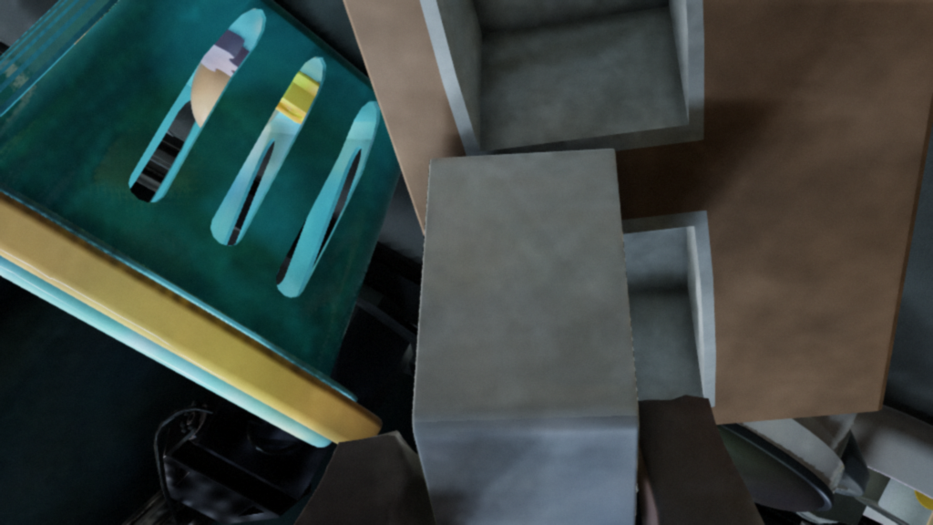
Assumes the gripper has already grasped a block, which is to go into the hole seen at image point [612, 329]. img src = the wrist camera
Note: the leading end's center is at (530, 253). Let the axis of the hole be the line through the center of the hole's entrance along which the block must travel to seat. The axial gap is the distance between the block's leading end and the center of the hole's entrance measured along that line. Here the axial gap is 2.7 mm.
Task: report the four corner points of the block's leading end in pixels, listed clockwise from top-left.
(429, 151), (614, 141), (613, 336), (462, 342)

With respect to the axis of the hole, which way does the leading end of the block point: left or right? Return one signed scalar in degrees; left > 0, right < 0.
-0.3

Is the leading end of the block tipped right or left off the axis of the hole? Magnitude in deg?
0.3° right

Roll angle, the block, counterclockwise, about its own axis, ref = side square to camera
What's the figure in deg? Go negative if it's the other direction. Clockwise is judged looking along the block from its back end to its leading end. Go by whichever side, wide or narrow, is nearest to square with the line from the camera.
2.5

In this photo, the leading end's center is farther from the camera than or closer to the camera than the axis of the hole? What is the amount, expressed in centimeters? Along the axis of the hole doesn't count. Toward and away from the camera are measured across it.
2.11 cm closer

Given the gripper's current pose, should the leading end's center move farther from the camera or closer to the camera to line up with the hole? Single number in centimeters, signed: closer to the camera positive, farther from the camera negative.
-2.11

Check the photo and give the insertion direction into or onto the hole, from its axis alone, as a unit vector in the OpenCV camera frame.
[0.02, -0.77, 0.64]

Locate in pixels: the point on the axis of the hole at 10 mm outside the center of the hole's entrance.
(617, 387)

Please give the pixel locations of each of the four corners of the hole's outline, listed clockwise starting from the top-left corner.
(501, 247), (697, 225), (706, 398), (545, 412)

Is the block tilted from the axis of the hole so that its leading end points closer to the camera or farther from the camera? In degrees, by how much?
0.5° farther

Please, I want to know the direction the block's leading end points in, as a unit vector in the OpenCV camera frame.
[0.03, -0.76, 0.65]

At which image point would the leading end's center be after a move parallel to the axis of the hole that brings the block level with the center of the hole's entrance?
(529, 237)

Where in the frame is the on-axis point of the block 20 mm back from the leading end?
(532, 382)

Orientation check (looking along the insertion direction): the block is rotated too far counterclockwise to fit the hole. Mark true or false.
False

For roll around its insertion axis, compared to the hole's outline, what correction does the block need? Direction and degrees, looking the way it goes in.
Counterclockwise 5.5°
